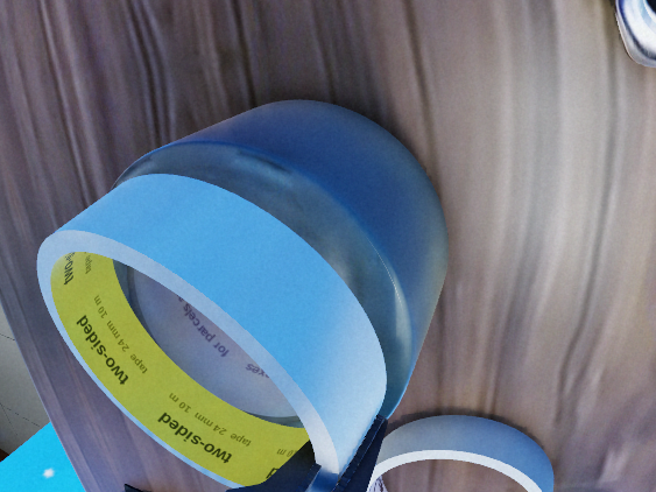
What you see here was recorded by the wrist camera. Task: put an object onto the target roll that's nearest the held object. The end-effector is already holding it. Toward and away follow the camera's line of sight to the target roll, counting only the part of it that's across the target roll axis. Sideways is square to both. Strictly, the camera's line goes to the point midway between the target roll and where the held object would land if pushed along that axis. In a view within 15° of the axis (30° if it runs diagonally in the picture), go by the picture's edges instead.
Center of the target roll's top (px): (227, 324)
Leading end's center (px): (222, 327)
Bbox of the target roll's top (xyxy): [93, 144, 410, 456]
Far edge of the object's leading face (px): (175, 372)
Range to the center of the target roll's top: 15.7 cm
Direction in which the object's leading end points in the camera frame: [0.59, -0.51, 0.62]
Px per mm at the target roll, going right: 3.2
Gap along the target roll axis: 14 mm
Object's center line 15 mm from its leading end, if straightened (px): (191, 358)
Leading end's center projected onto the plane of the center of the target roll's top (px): (248, 301)
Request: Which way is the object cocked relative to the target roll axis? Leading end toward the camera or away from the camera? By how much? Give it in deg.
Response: Toward, 13°
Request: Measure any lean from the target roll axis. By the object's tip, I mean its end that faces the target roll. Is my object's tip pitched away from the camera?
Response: No.
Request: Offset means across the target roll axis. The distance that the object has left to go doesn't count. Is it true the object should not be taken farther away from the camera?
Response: No
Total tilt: 13°
